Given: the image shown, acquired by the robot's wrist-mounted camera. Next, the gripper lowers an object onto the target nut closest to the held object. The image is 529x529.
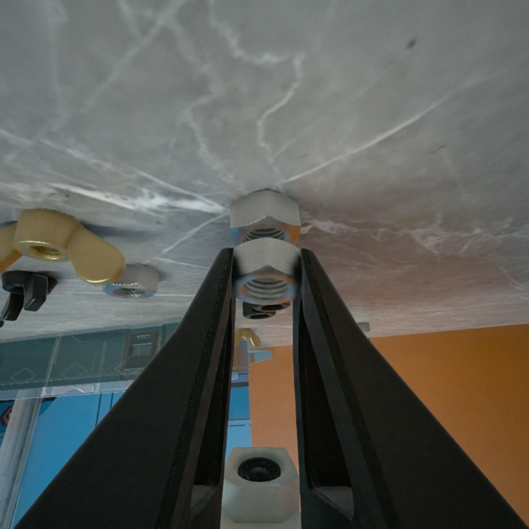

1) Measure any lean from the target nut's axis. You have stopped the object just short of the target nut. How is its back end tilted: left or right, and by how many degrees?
Left, 4°
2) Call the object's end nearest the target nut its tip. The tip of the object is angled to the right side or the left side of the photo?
It is angled to the right side.
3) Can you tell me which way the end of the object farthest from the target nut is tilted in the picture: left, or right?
Left
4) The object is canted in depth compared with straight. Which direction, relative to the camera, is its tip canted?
Away from the camera
